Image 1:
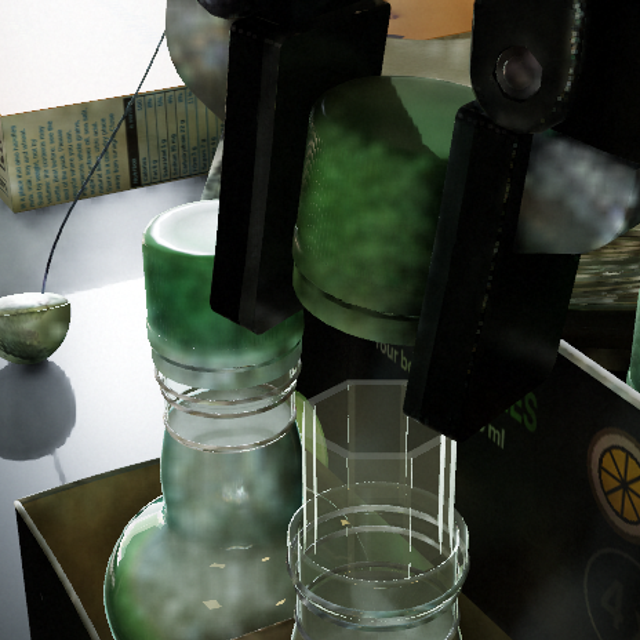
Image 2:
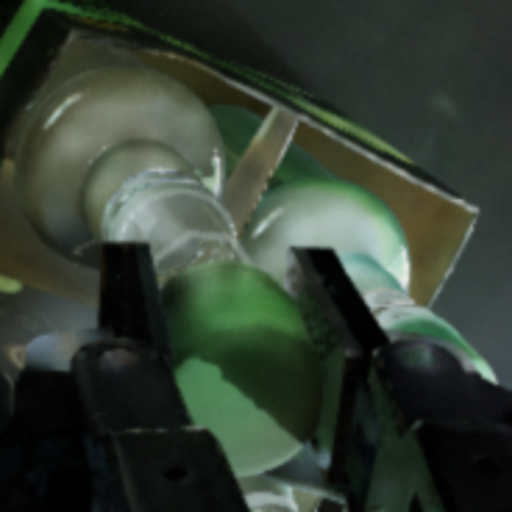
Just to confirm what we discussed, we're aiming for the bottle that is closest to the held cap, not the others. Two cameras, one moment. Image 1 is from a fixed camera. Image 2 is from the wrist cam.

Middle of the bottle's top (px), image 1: (378, 417)
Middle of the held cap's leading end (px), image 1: (395, 291)
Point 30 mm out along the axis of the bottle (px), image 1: (380, 197)
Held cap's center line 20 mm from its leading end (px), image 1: (419, 137)
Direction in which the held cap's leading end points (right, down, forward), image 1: [-0.09, 0.82, 0.56]
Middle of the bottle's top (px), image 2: (200, 284)
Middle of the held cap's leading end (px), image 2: (218, 333)
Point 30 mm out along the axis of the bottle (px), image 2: (252, 362)
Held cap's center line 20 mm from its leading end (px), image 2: (238, 396)
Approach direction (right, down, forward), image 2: [-0.08, -0.35, 0.93]
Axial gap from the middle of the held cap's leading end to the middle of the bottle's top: 18.1 mm
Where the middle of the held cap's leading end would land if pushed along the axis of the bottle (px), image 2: (189, 288)
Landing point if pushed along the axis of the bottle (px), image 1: (393, 420)

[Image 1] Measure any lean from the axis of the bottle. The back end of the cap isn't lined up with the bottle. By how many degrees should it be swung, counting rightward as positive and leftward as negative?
-7°

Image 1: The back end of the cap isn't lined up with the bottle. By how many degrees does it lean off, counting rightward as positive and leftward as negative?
+7°

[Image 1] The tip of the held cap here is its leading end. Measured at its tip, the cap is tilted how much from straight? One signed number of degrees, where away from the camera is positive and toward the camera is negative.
+3°

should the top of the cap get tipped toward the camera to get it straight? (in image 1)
no

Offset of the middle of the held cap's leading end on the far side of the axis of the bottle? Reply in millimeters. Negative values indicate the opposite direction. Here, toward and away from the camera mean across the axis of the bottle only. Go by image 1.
-0.6

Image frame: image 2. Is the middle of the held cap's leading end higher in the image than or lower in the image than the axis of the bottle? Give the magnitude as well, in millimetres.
Lower, 0.6 mm

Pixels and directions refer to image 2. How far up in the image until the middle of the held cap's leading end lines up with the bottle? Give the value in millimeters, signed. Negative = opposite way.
0.6
